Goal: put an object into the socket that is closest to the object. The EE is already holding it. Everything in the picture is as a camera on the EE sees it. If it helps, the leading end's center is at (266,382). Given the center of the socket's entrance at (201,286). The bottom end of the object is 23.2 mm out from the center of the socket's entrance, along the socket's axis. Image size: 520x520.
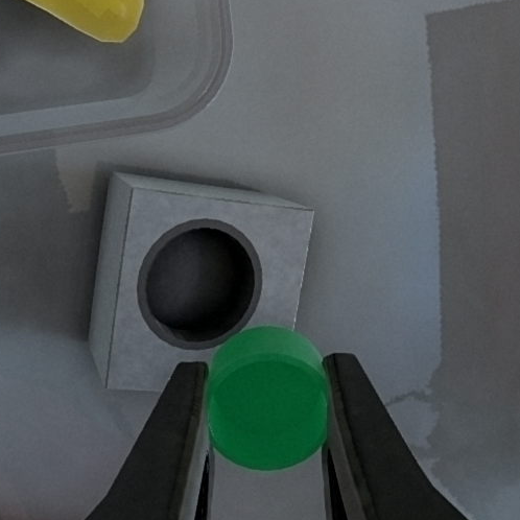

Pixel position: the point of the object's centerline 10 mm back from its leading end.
(267,409)

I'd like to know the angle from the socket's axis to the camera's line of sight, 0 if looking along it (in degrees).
24

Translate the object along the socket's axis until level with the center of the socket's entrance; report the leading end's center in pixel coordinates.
(222,337)

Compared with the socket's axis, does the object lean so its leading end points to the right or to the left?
right

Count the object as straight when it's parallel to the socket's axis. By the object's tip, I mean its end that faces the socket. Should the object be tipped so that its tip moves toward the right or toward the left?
Its tip should move toward the left.

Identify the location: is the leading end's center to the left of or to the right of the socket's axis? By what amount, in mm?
4 mm right

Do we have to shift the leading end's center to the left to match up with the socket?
yes

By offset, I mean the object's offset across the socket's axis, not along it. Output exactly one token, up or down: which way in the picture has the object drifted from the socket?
down

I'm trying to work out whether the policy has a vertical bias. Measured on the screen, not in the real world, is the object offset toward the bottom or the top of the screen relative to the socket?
Bottom
